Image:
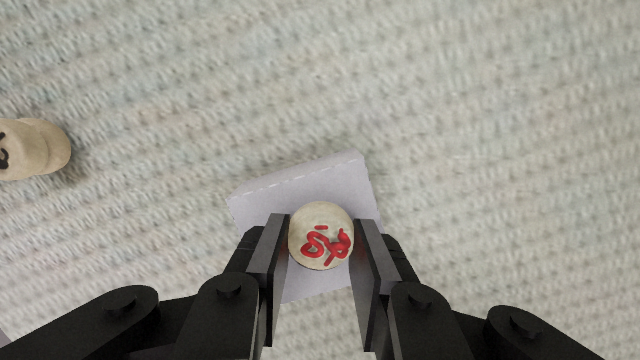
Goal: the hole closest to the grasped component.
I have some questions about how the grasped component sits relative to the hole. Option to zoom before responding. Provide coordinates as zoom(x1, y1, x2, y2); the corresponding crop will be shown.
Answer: zoom(240, 120, 390, 270)
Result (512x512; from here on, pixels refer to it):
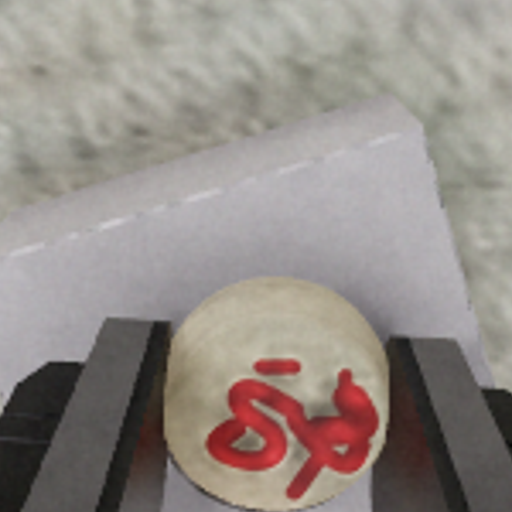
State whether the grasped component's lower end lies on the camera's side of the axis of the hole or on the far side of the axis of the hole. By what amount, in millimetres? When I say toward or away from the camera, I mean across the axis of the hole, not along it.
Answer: camera's side, 6.0 mm
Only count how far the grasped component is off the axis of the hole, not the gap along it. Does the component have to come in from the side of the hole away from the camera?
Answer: No
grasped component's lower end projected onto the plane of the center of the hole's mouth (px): (275, 361)
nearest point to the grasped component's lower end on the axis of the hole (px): (271, 416)
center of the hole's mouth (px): (271, 409)
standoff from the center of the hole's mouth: 1.7 mm
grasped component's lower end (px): (275, 367)
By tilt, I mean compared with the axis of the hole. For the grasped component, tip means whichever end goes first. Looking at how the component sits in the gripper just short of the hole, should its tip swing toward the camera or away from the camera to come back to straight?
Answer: Its tip should swing 6° away from the camera.
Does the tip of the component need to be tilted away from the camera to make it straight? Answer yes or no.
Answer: yes
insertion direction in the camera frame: [0.00, -0.24, 0.97]
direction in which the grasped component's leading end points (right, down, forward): [0.00, -0.35, 0.94]
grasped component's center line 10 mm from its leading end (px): (275, 417)
